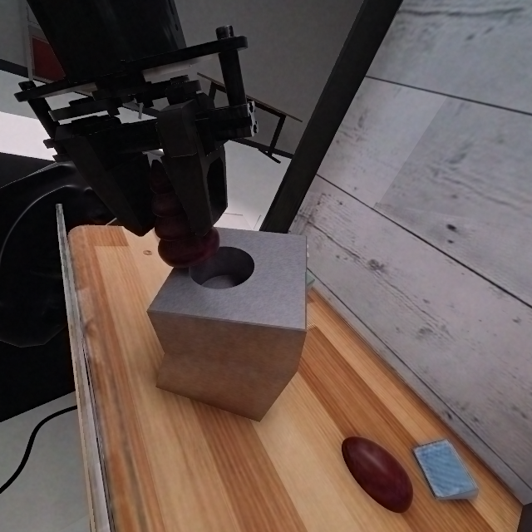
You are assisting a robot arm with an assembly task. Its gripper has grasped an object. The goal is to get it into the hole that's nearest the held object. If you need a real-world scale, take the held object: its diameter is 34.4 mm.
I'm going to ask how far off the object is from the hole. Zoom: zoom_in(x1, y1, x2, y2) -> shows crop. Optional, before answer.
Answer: zoom_in(80, 130, 300, 350)
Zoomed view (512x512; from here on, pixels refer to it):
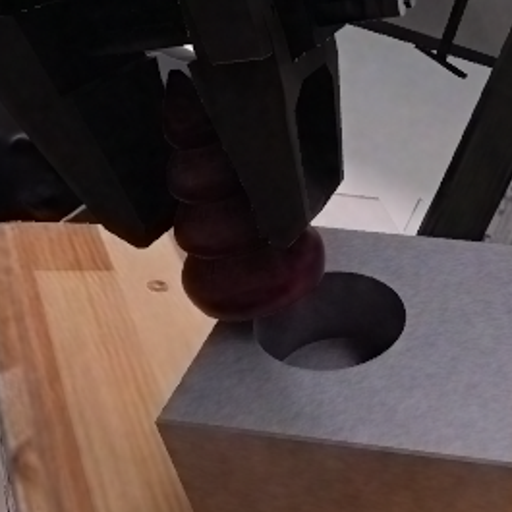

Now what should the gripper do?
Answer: Swing the object's rear end 11° right and 8° to the near side, pivoting on its leading end. Move the object 14.6 mm right and 10.2 mm to the near side. Then push it straight in.

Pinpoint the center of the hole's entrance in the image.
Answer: (331, 316)

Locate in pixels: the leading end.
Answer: (265, 288)

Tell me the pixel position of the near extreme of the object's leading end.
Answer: (266, 321)

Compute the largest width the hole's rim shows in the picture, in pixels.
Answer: 153 px

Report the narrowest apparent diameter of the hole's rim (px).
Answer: 98 px

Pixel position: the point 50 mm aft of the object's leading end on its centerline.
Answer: (178, 82)

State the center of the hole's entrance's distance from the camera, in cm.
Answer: 14.5 cm

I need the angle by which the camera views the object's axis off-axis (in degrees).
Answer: 62°

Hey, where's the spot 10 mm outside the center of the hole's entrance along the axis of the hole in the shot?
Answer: (327, 283)

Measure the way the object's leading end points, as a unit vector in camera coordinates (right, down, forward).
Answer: [0.18, 0.79, 0.58]

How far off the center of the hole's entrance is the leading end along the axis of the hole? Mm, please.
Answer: 3.3 mm

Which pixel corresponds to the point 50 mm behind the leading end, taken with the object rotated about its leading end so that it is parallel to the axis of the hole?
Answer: (226, 84)

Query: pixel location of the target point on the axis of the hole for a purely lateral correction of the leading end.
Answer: (329, 305)

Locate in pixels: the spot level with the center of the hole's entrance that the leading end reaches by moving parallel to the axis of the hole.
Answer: (267, 298)

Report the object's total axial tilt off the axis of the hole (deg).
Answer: 13°
